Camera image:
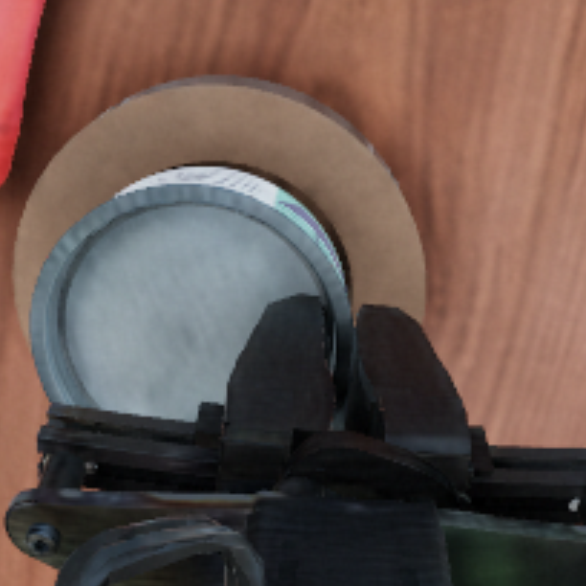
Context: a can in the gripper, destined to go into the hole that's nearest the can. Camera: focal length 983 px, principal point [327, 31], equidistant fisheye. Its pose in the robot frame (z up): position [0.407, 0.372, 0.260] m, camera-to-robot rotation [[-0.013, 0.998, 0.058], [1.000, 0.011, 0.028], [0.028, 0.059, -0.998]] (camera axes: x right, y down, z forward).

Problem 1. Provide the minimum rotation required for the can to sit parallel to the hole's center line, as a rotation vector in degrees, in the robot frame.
[-1, 3, 0]
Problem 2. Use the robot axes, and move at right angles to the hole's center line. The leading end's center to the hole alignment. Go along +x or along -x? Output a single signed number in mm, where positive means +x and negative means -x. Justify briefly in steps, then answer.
Move right ≈ 1.8 mm, along [0.26, 0.97, 0.00]
Move farther from the camera ≈ 3.8 mm, along [0.97, -0.26, 0.00]
x: 1.8 × 0.26 + 3.8 × 0.97 = 4.2 mm
Answer: +4.2
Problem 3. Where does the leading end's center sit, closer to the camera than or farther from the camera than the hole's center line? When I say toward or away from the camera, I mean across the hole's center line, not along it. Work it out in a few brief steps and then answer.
Leading end at [205, 302], hole at [215, 293]
Gap along the axis ≈ 19.0 mm
Pushed straight in, it lands at [212, 278]
Its miss has a component of 14.0 px closer to the camera
Scale that way ≈ 3.72 px/mm
Offset = 14.0 / 3.72 = 3.8 mm
Answer: Closer
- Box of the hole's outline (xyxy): [82, 161, 352, 416]
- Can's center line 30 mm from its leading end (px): [189, 343]
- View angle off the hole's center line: 19°
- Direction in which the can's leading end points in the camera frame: [-0.01, -0.01, 1.00]
